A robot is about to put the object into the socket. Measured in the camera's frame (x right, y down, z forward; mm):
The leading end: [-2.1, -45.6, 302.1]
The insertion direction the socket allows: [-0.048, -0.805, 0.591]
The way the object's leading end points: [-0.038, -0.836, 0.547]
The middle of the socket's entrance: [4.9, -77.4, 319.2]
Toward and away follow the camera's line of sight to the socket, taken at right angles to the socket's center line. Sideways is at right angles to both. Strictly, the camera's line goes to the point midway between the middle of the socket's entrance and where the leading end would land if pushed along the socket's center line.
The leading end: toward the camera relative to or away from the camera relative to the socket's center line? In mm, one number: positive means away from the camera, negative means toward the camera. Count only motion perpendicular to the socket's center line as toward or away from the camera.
5

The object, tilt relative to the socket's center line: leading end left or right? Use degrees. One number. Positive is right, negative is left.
0.8

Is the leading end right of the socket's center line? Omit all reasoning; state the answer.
No

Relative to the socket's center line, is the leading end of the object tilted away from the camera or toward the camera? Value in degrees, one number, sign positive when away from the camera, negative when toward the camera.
-3.1
